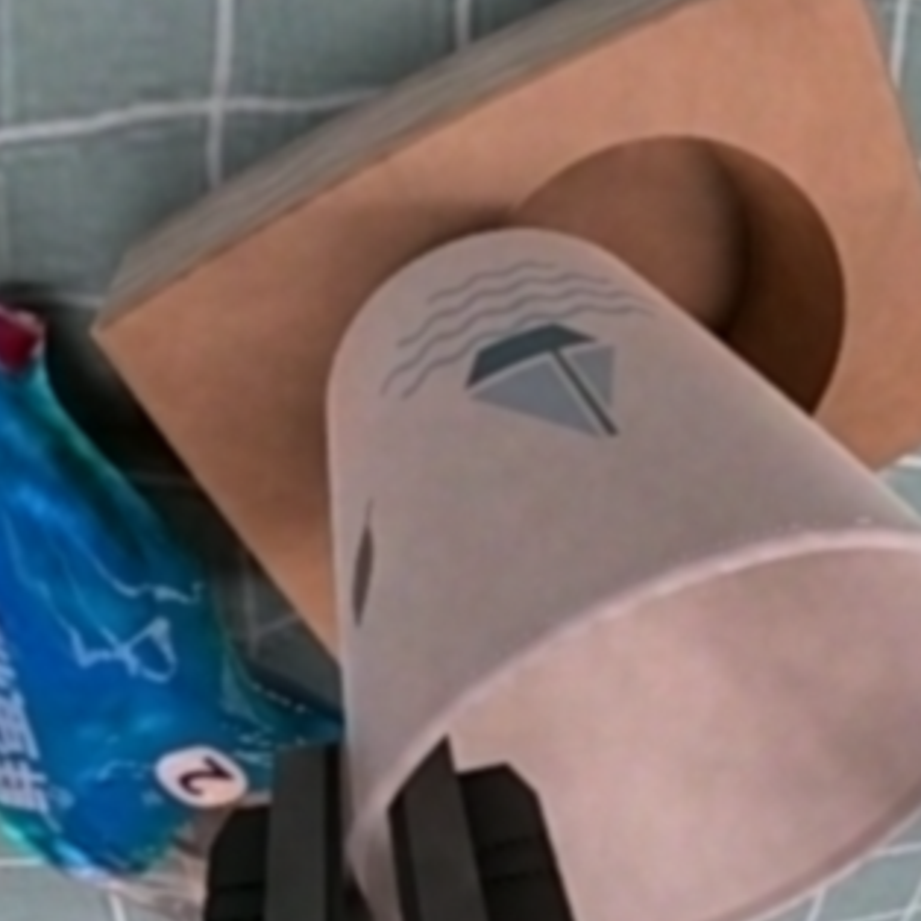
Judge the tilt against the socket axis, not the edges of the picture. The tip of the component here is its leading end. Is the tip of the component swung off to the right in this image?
No.
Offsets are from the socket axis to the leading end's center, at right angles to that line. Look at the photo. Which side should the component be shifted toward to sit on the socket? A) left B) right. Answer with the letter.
B
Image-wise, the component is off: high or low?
Low
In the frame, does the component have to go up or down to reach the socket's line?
It has to go up in the frame.
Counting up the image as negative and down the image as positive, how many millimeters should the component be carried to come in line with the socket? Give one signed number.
-2.1 mm
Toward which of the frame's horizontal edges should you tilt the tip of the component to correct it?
Toward the bottom edge
